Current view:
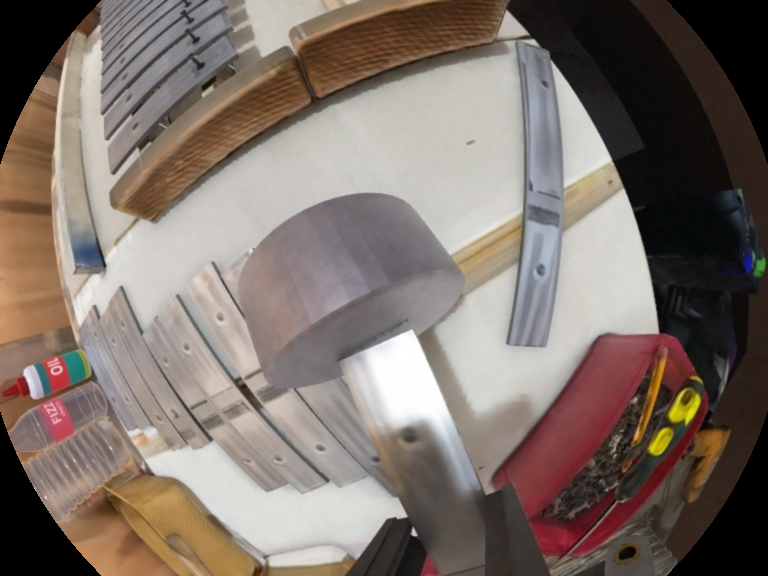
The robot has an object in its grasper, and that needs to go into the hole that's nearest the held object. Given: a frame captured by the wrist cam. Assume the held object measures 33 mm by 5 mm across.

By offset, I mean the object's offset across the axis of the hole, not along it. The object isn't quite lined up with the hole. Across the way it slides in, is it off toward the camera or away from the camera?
toward

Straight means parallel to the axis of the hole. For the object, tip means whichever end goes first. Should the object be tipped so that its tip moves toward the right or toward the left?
Its tip should move toward the left.

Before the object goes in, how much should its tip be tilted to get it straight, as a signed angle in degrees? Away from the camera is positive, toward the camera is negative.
+6°
